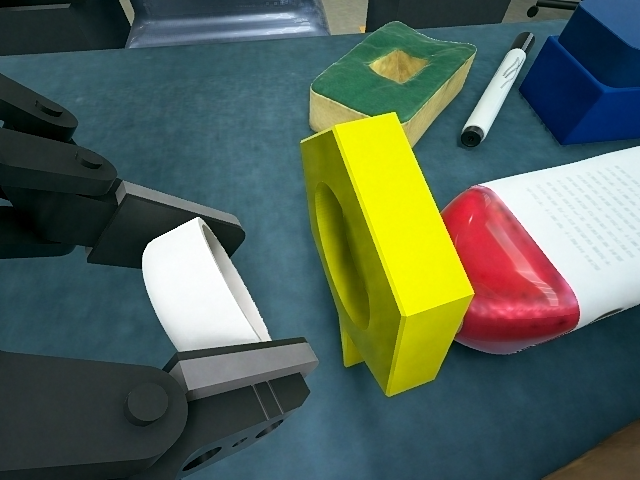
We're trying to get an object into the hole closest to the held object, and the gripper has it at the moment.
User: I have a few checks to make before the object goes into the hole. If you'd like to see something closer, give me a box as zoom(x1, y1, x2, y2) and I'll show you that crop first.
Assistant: zoom(160, 100, 460, 400)
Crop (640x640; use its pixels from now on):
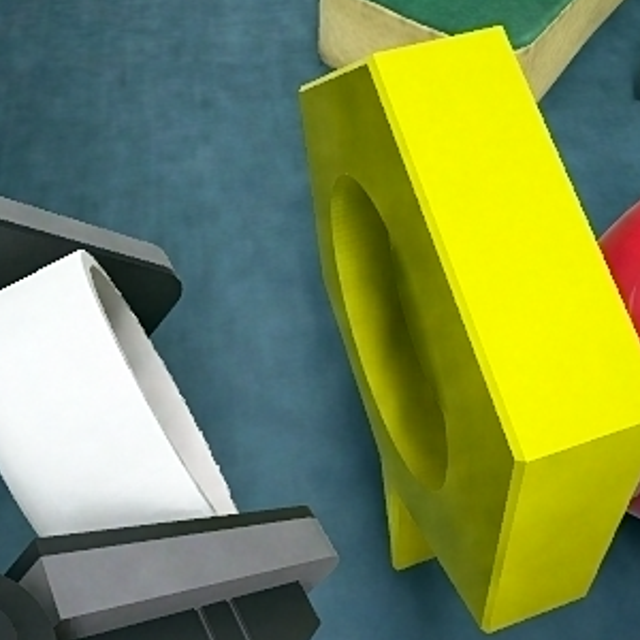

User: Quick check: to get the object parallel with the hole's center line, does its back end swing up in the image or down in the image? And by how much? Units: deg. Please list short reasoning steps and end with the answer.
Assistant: Leading end at (167, 396)
10 mm back along its center line: (92, 438)
If it were straight, that would be at (85, 420)
The difference has a component of 18.6 px down in the image
At about 8.28 px/mm, that's 18.6 / 8.28 = 2.2 mm
Its back end leans asin(2.2 / 10) = 13° that way, so its leading end points up in the image
Answer: 13° up
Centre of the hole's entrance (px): (380, 333)
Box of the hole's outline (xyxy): [331, 174, 446, 492]
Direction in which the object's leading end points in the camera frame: [0.86, -0.47, 0.19]
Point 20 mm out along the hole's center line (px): (231, 377)
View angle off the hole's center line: 78°
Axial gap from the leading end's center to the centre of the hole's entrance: 28.1 mm
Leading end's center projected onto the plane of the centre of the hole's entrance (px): (380, 333)
